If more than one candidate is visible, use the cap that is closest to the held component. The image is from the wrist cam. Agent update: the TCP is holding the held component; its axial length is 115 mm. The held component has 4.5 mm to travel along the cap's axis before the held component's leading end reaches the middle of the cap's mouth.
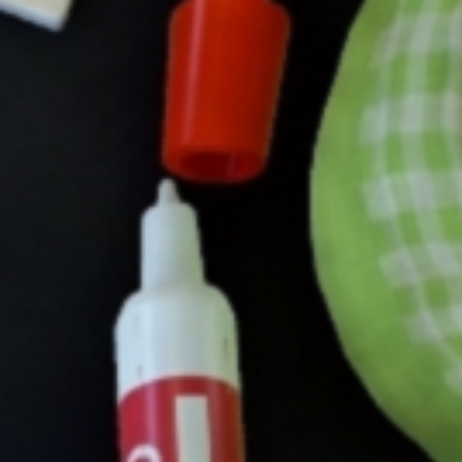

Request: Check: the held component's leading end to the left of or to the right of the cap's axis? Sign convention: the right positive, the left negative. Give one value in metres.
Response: -0.0069
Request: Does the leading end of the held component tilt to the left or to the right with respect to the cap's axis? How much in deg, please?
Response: 9 degrees left
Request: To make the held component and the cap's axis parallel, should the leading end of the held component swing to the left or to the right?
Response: Right
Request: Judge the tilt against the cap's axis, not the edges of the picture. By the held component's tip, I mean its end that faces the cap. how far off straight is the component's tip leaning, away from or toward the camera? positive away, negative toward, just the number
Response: +16°
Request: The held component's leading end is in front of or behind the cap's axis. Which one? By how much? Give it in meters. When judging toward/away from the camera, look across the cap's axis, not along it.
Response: 0.0035 m in front
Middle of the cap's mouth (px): [213, 164]
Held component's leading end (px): [167, 182]
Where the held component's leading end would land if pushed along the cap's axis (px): [170, 152]
